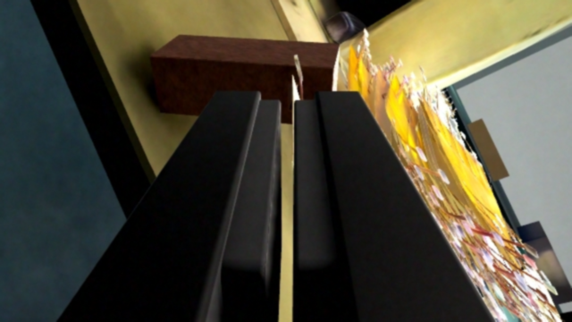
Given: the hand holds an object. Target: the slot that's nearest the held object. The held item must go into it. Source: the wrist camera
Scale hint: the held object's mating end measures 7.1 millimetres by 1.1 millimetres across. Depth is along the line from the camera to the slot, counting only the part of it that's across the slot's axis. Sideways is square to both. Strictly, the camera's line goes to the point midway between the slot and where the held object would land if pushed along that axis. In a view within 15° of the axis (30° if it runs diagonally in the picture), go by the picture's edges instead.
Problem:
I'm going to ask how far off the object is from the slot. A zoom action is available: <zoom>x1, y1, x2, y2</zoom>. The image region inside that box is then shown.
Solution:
<zoom>220, 0, 380, 160</zoom>
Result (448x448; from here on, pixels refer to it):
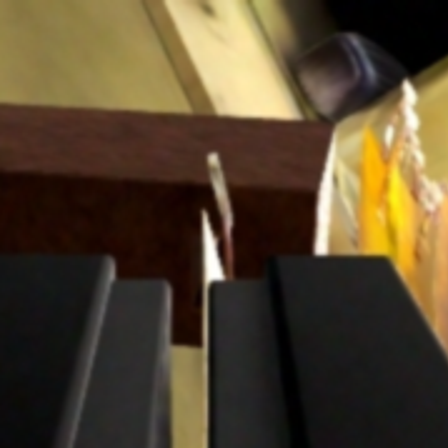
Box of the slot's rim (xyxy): [192, 235, 223, 309]
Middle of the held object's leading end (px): (219, 180)
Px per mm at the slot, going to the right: 7.8
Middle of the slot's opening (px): (207, 272)
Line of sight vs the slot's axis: 26°
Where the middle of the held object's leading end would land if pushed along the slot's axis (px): (220, 177)
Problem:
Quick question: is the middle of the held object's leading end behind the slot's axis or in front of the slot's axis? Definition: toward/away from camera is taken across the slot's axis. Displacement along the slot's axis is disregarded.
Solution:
In front
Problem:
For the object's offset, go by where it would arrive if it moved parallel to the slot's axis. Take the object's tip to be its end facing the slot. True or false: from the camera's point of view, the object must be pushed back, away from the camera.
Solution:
True
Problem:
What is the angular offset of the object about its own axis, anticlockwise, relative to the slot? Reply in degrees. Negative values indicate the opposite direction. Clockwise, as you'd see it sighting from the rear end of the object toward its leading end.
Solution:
15
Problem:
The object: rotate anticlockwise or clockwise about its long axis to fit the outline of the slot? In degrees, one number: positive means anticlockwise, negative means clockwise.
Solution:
-15
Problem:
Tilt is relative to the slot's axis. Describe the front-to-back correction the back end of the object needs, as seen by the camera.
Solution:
Leaning away from the camera
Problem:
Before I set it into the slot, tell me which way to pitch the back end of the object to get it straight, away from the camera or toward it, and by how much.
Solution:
Away from the camera by 4°
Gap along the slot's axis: 1.1 mm
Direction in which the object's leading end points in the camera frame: [0.00, -0.55, 0.84]
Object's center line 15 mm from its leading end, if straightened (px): (198, 227)
